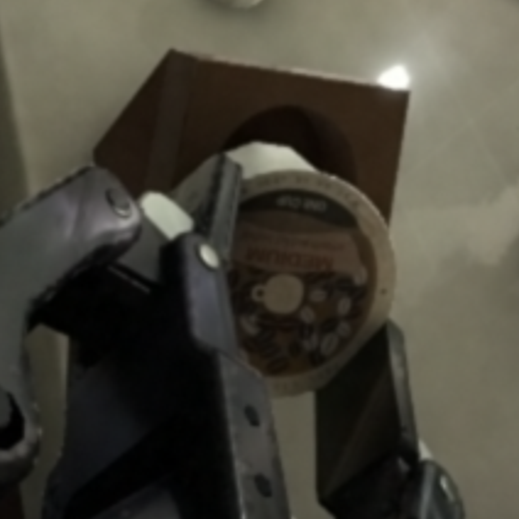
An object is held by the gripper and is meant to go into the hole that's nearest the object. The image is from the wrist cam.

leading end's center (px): (257, 209)
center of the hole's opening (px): (285, 184)
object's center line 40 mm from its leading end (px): (281, 274)
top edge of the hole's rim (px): (285, 105)
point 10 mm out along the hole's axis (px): (298, 192)
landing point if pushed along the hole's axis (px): (252, 204)
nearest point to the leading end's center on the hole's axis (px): (291, 187)

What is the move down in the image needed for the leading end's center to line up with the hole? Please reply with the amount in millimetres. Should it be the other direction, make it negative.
-4.8

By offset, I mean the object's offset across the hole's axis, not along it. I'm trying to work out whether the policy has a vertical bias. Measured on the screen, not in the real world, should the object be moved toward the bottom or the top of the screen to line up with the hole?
Top

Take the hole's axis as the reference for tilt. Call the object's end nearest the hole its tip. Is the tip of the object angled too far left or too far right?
Too far right

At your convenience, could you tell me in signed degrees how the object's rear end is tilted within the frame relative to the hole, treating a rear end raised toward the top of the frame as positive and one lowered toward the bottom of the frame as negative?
-5.5°

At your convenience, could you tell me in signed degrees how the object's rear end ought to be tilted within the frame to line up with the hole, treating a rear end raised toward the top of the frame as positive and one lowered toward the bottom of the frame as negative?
+5.5°
